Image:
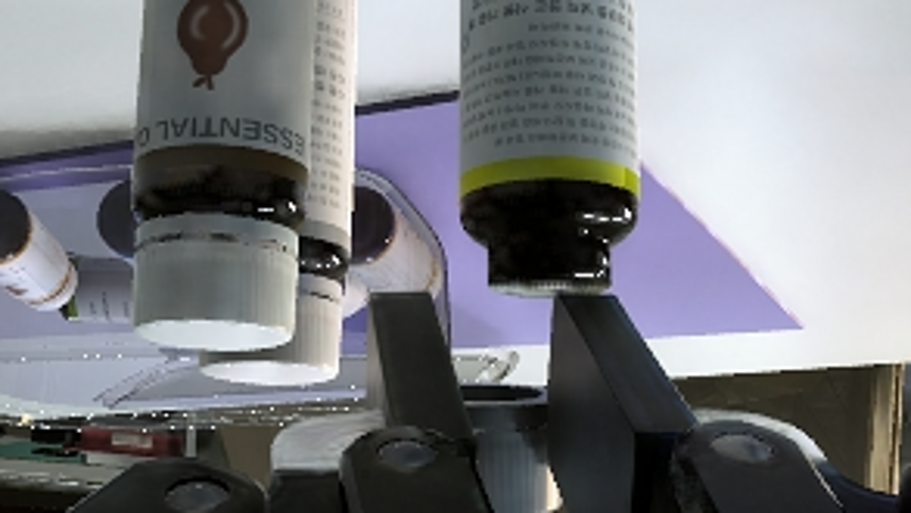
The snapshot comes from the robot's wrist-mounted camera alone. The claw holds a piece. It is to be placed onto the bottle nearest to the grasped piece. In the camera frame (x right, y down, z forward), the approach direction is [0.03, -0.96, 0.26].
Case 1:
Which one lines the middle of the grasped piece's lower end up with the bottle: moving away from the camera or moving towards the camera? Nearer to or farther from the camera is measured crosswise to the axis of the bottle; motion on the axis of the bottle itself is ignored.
Away
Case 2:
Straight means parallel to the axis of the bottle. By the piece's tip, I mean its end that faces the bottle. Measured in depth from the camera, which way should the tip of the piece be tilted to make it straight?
Away from the camera
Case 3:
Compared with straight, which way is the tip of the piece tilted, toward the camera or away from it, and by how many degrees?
Toward the camera, 16°
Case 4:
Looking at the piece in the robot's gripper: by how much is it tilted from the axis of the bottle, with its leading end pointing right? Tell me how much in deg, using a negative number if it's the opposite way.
0
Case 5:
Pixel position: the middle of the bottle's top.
(548,285)
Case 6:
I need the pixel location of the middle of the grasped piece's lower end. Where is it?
(477,392)
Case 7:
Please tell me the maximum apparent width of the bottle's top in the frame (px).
124 px
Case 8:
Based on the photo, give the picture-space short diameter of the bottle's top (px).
27 px
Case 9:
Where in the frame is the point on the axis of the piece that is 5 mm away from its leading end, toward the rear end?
(477,432)
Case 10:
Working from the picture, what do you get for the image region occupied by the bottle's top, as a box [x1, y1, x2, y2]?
[487, 271, 611, 298]
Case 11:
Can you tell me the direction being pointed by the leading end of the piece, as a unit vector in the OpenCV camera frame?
[0.00, -1.00, -0.01]
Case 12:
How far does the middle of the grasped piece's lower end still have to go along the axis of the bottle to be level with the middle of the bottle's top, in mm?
15 mm
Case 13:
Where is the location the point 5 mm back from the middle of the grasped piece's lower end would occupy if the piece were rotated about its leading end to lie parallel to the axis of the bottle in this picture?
(477,432)
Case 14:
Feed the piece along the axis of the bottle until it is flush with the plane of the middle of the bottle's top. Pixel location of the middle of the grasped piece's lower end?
(477,275)
